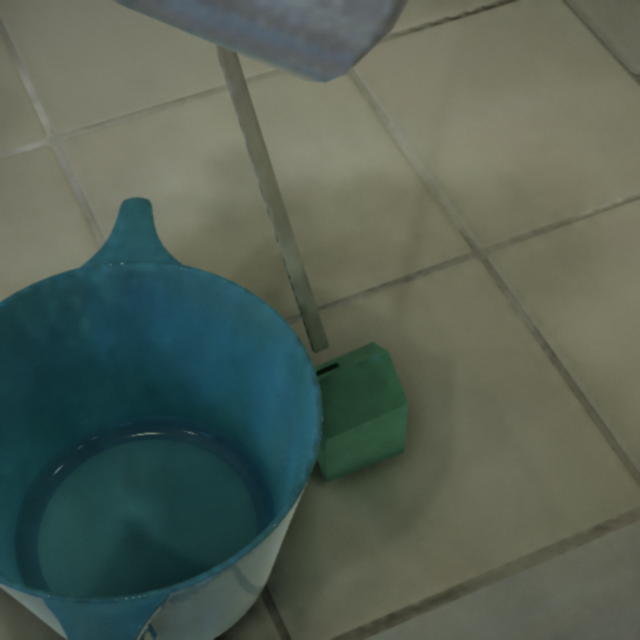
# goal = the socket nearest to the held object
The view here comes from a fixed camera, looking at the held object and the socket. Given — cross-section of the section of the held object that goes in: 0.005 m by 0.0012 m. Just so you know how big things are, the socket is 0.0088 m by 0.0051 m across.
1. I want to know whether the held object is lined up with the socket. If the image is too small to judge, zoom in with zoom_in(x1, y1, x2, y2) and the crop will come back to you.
zoom_in(250, 240, 410, 400)
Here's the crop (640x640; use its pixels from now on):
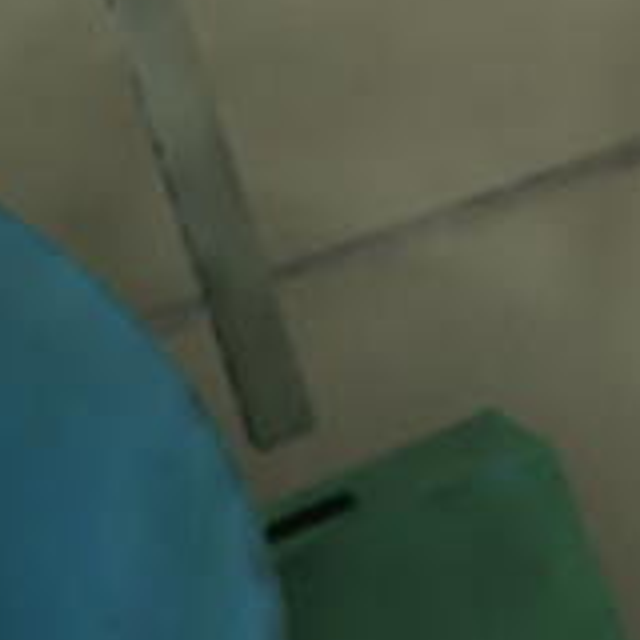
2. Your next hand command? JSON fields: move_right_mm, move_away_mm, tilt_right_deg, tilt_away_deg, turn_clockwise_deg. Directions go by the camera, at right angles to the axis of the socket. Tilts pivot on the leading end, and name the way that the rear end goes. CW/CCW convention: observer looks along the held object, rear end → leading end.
{"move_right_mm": -1.2, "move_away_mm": -1.3, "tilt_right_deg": -4, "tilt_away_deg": 7, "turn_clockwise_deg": 7}
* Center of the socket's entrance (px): [299, 521]
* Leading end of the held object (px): [286, 439]
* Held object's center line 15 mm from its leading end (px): [225, 245]
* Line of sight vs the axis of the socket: 75 deg
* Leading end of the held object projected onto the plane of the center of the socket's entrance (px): [313, 510]
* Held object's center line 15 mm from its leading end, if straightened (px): [209, 242]
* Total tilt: 8 deg
